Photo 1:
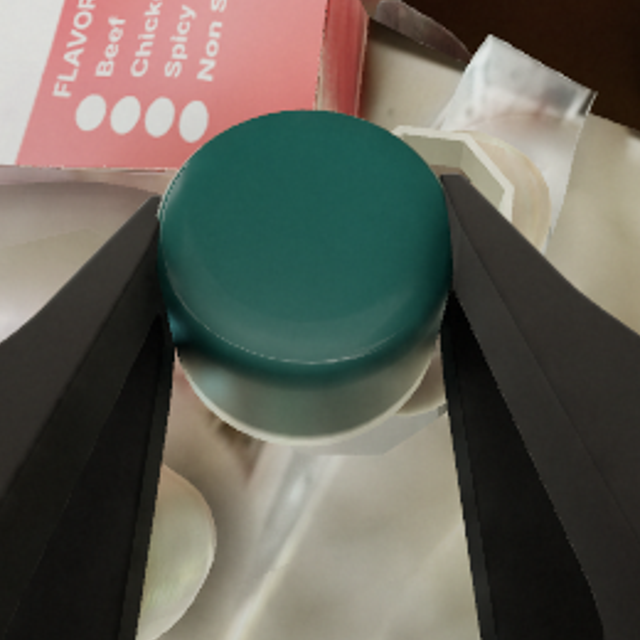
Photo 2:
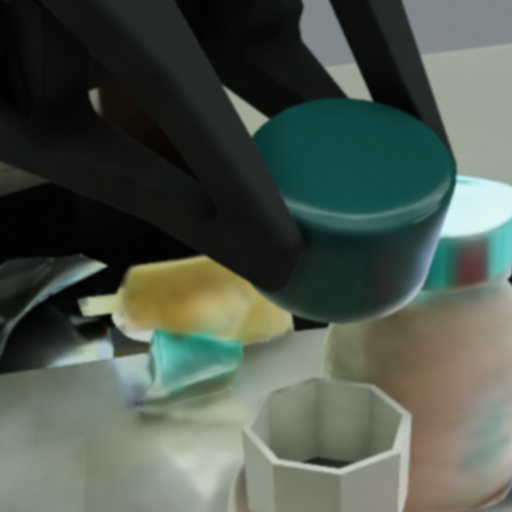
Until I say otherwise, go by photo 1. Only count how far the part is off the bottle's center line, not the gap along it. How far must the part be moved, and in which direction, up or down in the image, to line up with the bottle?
17.4 mm up
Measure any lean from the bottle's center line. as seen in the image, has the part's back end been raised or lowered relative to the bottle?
it's been raised.
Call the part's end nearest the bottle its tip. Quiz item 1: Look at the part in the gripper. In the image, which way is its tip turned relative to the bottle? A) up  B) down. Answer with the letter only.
B
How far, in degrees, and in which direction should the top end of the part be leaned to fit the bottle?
7.2° to the left
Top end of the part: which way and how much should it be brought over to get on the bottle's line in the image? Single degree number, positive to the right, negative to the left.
-7.2°
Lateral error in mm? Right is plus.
-16.5 mm
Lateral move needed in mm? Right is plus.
16.5 mm
